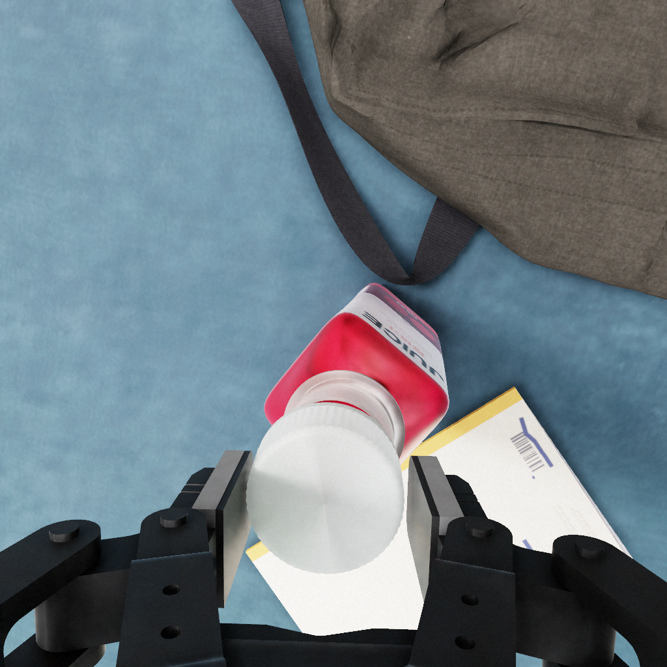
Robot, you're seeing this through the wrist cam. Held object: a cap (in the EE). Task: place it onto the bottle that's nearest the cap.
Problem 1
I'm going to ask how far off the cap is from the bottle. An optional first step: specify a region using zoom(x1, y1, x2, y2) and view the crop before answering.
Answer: zoom(200, 330, 430, 560)
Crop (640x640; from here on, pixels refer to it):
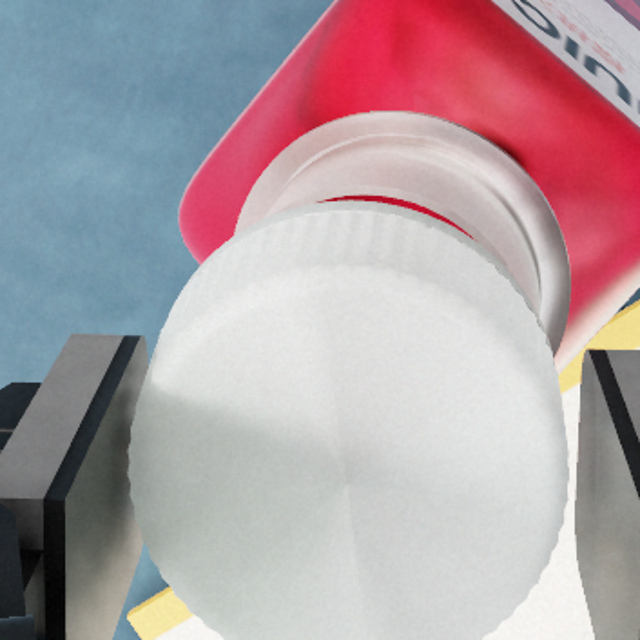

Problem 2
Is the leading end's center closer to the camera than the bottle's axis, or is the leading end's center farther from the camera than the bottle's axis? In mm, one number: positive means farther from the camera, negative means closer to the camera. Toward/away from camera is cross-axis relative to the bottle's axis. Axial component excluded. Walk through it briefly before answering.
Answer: Leading end at (355, 394), bottle at (372, 341)
Gap along the axis ≈ 9.7 mm
Pushed straight on, it lands at (369, 357)
Its miss has a component of 15.5 px farther from the camera
Scale that way ≈ 8.77 px/mm
Offset = 15.5 / 8.77 = 1.8 mm
Answer: +1.8

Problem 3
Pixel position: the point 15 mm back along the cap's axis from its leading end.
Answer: (350, 464)

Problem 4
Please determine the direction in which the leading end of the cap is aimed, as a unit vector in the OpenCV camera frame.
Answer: [0.02, -0.19, 0.98]

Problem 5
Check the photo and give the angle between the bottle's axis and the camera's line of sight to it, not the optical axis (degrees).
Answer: 23 deg

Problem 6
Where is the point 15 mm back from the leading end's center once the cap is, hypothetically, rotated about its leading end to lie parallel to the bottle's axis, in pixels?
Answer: (330, 461)

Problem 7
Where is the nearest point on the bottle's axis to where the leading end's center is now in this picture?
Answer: (358, 378)
